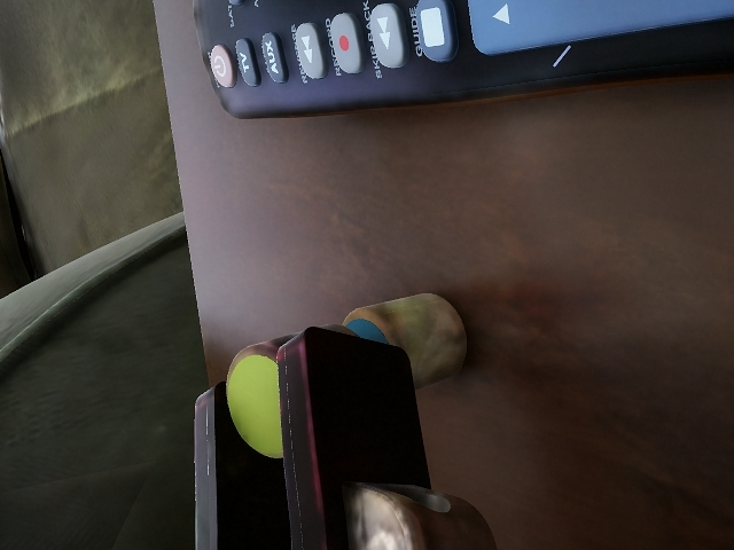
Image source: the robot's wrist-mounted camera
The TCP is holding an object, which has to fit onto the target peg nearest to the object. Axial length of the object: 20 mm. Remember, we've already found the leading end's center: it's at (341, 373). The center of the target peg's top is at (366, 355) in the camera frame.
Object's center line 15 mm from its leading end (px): (281, 395)
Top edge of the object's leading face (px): (325, 324)
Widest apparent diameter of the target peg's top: 97 px
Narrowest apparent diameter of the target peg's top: 61 px
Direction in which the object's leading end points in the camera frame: [0.62, -0.13, 0.77]
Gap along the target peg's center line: 6.6 mm
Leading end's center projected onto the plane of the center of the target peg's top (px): (368, 364)
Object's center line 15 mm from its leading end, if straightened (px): (271, 394)
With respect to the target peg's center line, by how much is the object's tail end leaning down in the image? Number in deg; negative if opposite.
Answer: 2
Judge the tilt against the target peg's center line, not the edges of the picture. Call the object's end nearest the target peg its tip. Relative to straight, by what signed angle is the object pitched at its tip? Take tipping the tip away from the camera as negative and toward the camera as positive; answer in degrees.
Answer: -10°
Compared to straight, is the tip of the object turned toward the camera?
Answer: No
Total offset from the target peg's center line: 1.7 mm
